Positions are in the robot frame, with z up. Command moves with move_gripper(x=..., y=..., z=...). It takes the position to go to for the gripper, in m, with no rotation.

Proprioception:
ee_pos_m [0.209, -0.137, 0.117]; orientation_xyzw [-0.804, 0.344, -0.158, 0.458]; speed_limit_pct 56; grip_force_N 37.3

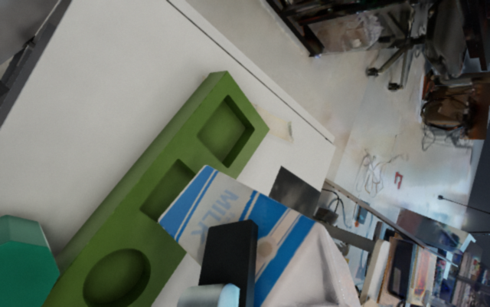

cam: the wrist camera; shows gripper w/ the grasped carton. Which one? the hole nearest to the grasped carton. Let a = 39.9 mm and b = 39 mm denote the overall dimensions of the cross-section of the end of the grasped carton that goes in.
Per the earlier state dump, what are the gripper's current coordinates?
[0.209, -0.137, 0.117]
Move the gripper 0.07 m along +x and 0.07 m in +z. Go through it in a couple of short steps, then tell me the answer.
Now at [0.209, -0.137, 0.117]
Move by [0.070, 0.000, 0.070]
x: 0.209 + 0.070 = 0.279
y: -0.137 + 0.000 = -0.137
z: 0.117 + 0.070 = 0.187
Final answer: move_gripper(x=0.279, y=-0.137, z=0.187)
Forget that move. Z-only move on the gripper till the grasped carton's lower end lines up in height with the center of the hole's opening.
move_gripper(x=0.209, y=-0.137, z=0.082)
